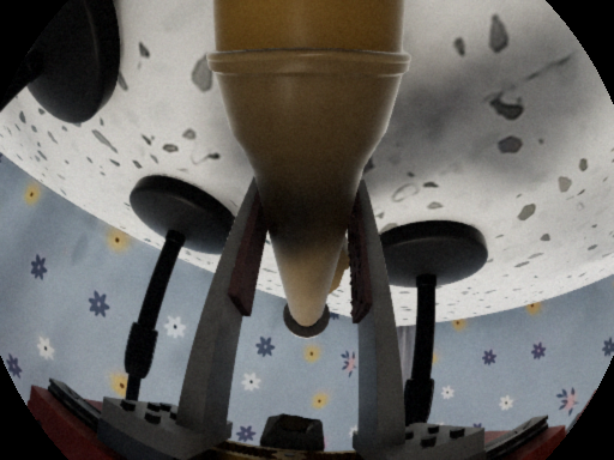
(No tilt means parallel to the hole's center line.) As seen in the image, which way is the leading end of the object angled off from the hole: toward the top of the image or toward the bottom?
bottom
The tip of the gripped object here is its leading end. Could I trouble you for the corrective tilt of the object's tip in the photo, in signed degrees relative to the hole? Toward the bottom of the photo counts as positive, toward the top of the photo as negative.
-9.0°
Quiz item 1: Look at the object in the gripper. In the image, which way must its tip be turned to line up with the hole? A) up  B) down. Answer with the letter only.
A
